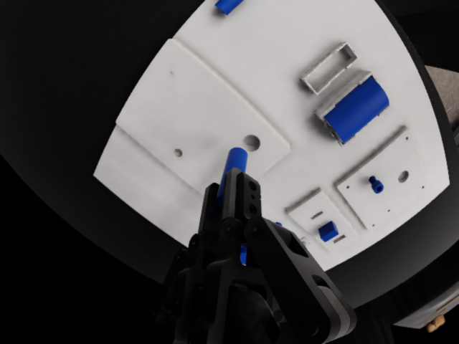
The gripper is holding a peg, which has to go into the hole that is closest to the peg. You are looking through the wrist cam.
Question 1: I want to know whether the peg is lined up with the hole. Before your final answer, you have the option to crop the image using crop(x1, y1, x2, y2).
crop(180, 100, 280, 200)
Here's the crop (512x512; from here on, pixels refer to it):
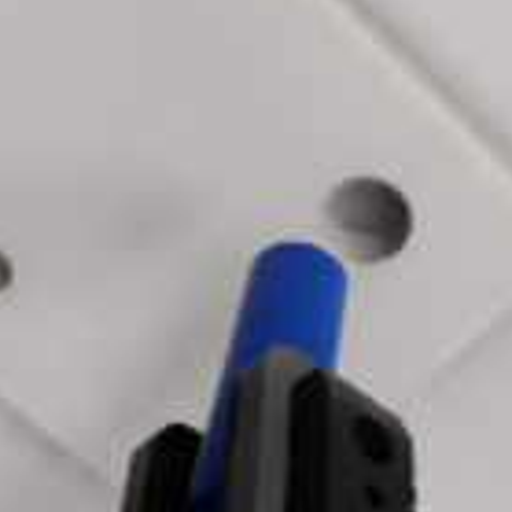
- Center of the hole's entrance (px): (364, 221)
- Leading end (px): (298, 280)
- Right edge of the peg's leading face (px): (348, 287)
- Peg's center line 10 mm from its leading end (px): (289, 321)
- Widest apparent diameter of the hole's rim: 94 px
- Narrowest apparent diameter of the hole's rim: 86 px
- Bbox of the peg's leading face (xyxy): [248, 239, 348, 318]
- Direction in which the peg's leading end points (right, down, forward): [0.16, -0.69, 0.70]
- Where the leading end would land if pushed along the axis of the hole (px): (309, 219)
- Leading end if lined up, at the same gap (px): (359, 282)

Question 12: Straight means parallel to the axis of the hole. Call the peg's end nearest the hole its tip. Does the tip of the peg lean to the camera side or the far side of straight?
It leans to the camera side, by 14°.

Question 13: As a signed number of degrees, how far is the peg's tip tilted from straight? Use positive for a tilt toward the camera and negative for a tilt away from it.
+14°
